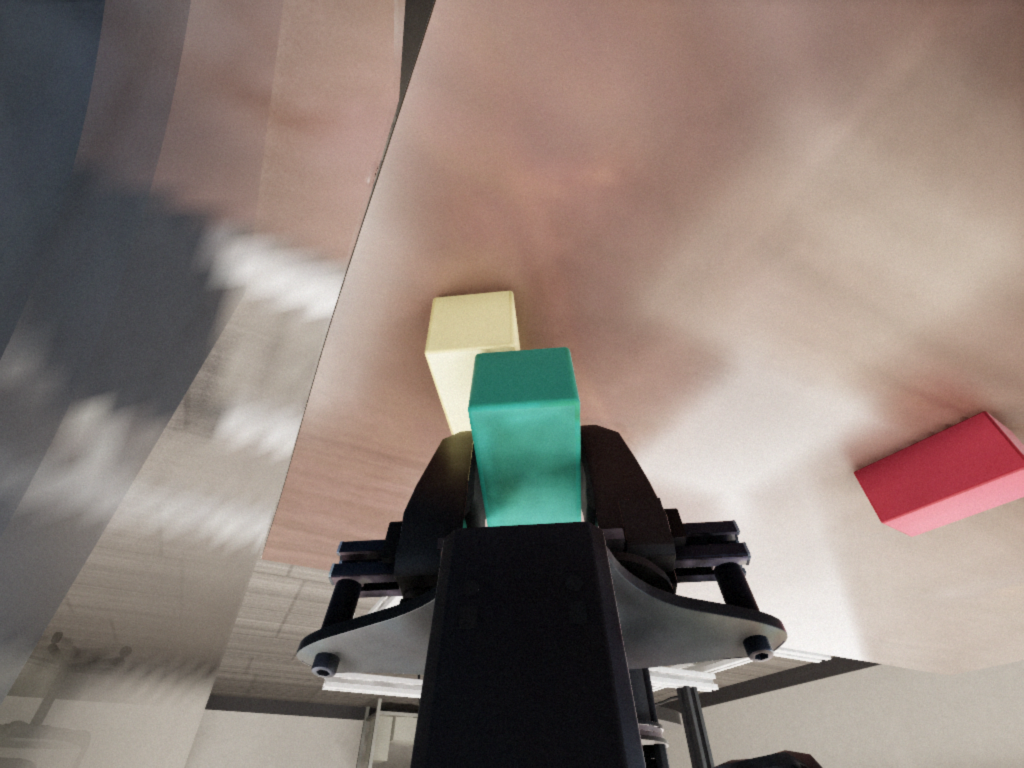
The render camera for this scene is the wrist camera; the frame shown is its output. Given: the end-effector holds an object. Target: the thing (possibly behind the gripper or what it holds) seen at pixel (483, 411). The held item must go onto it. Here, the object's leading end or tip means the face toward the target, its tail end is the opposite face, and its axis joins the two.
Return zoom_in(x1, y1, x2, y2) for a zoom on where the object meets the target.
zoom_in(370, 190, 720, 540)
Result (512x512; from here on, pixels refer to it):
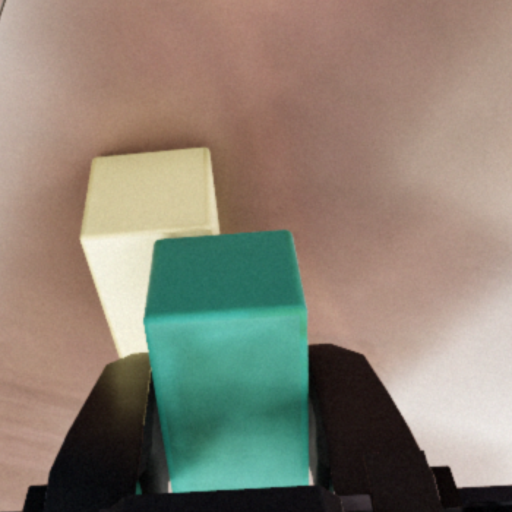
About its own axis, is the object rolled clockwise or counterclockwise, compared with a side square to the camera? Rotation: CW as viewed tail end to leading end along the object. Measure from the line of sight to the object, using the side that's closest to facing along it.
counterclockwise
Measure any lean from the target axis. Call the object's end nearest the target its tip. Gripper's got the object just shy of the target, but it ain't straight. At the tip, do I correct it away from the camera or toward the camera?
Toward
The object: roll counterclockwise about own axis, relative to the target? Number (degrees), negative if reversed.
-1
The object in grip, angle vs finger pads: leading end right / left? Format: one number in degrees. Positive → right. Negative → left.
0
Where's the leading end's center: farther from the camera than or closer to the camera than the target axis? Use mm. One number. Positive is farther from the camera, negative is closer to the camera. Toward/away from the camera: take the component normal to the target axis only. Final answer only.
-2.7
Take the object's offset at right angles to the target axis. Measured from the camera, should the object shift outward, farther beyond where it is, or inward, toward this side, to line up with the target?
Outward
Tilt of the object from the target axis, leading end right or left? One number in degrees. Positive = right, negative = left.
1
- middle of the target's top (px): [166, 323]
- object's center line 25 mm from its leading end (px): [235, 423]
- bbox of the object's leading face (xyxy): [152, 226, 297, 442]
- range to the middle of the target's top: 17.3 cm
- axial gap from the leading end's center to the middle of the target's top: 9.0 mm
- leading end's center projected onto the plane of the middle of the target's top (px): [230, 316]
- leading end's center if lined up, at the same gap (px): [164, 353]
